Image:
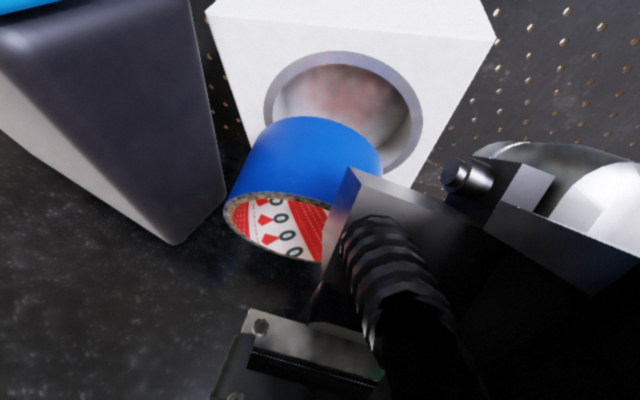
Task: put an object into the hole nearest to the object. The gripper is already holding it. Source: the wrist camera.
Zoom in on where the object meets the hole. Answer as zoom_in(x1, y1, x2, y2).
zoom_in(210, 0, 480, 270)
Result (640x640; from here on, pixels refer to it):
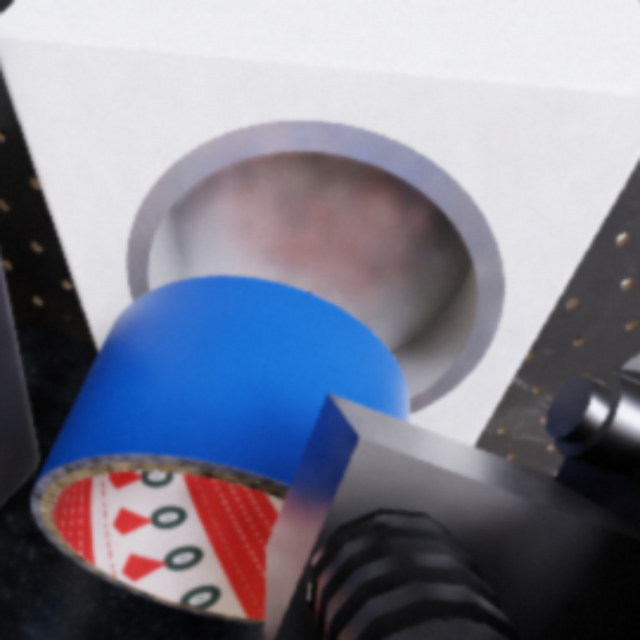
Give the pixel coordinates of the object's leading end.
(253, 403)
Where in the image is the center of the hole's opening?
(305, 316)
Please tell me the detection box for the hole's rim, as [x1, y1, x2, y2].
[148, 151, 478, 418]
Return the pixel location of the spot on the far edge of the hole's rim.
(279, 413)
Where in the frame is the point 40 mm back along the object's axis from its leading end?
(220, 531)
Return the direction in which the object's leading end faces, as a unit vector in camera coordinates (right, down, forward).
[0.19, -0.83, 0.53]
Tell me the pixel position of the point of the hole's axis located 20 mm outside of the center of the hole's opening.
(293, 372)
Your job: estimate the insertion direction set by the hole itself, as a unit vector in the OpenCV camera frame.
[0.19, -0.83, 0.52]
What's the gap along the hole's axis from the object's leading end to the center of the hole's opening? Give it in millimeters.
17 mm
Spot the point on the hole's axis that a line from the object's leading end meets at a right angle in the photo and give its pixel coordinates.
(295, 364)
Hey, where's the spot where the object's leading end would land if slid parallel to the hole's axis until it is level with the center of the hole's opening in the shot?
(264, 357)
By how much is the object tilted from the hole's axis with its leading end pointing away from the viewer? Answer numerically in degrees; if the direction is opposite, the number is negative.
1
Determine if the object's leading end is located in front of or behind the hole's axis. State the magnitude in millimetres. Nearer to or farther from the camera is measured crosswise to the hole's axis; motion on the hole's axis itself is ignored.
behind, 19 mm
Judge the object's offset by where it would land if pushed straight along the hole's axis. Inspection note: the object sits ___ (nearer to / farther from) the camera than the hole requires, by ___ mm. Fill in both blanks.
Farther from, 19 mm
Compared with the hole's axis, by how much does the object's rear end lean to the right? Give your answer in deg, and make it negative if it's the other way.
0
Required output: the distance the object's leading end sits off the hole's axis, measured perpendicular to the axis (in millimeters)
20 mm
